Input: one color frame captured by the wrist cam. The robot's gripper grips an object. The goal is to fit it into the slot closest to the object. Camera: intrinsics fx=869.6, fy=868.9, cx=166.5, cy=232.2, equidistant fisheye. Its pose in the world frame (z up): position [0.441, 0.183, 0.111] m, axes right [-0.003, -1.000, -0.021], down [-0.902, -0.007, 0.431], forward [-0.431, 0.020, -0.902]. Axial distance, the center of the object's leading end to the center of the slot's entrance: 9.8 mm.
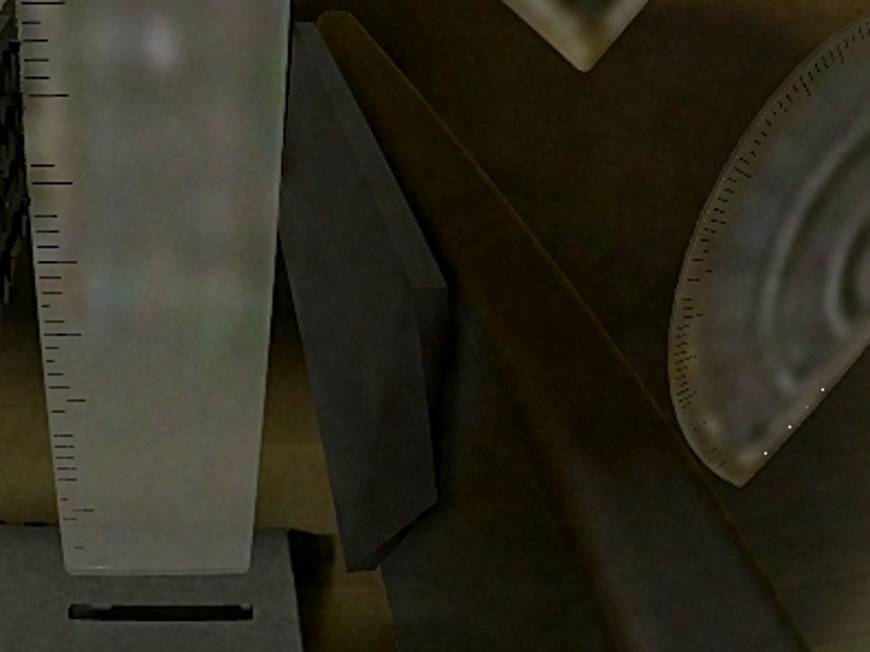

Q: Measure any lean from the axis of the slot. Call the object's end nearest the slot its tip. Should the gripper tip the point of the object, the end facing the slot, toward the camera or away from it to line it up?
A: Toward the camera

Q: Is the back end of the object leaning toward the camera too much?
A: Yes

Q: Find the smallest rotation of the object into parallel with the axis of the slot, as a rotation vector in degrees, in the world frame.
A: [0, 2, 0]

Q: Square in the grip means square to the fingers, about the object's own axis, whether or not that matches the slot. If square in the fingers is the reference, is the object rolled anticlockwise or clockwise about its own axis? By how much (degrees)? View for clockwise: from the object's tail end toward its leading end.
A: 1° clockwise

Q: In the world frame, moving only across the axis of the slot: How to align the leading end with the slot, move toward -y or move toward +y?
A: -y

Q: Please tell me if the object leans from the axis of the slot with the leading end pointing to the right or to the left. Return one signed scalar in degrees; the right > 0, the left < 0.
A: 0

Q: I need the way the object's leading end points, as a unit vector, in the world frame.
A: [-1.00, 0.01, -0.03]

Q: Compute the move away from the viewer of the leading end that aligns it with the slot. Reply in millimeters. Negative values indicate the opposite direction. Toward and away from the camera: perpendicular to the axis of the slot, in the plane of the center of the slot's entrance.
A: +0.2
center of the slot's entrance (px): [160, 613]
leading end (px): [156, 574]
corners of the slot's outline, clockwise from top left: [69, 603], [252, 604], [253, 620], [67, 619]
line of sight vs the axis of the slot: 39°
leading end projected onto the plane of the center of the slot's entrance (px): [156, 614]
